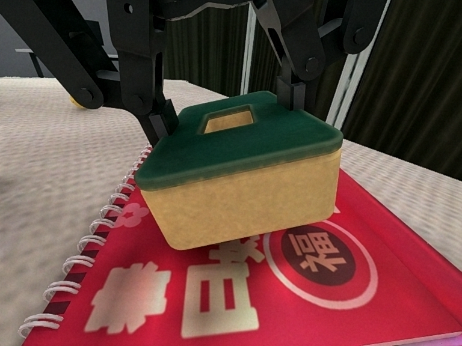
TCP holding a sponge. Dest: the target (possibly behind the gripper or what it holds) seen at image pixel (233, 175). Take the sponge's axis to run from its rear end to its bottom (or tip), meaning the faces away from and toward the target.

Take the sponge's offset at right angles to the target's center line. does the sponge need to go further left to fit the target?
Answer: yes
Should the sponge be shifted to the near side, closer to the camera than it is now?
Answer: No
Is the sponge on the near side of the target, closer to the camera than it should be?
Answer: Yes
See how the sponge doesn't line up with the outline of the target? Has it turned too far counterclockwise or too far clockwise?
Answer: clockwise
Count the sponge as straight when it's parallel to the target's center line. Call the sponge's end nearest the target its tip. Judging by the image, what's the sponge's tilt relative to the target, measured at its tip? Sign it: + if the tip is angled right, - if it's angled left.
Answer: 14°
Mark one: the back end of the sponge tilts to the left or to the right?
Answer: left
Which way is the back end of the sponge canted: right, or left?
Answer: It's canted left.
